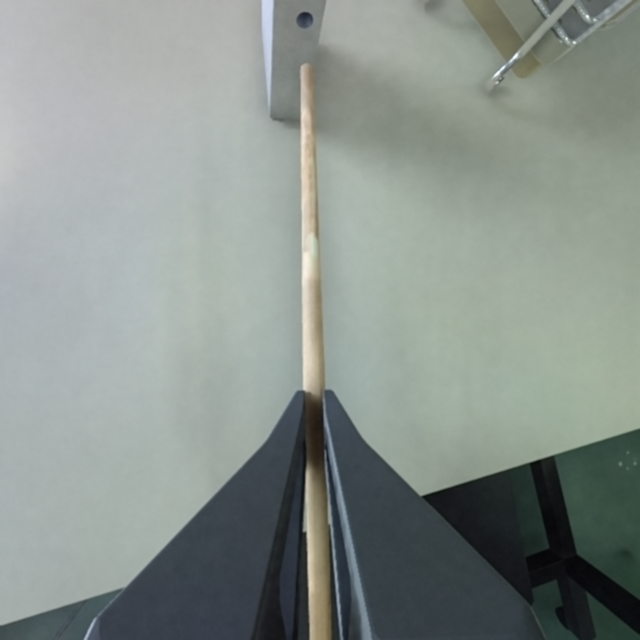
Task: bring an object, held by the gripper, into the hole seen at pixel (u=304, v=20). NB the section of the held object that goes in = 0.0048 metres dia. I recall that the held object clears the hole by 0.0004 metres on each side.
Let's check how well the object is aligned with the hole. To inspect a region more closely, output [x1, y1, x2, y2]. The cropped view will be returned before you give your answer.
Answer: [190, 0, 360, 170]
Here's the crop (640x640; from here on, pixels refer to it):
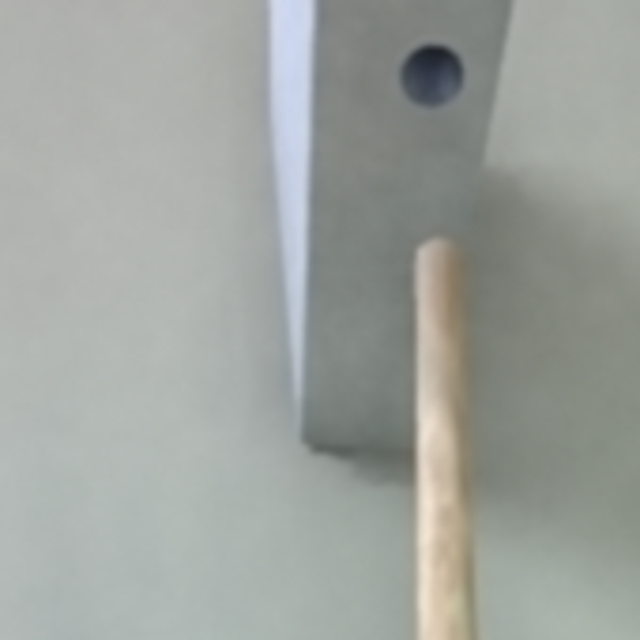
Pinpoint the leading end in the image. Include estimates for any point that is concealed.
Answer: (439, 255)
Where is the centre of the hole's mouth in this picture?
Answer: (432, 76)
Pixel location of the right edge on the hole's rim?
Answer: (464, 72)
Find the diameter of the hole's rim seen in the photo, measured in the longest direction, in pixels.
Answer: 66 px
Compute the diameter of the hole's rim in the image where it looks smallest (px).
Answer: 63 px
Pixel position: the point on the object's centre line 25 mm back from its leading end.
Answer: (446, 521)
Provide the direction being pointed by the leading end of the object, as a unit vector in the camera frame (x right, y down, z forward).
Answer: [-0.03, -1.00, 0.00]
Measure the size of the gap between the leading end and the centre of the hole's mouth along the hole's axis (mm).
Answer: 8.2 mm
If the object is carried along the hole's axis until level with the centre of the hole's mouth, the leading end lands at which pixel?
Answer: (431, 169)
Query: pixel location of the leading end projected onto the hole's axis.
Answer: (440, 169)
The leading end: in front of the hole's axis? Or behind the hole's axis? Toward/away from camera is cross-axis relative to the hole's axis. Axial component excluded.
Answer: Behind
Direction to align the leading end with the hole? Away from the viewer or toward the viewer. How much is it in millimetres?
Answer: Toward, 8.9 mm
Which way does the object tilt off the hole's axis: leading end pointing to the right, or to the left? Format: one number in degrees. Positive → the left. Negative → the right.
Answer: -4
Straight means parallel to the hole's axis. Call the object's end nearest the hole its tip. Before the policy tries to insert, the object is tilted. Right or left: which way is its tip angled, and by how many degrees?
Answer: Right, 4 degrees
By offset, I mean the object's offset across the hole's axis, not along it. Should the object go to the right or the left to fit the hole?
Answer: It should go to the right.
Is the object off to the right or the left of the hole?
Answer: It's off to the left.
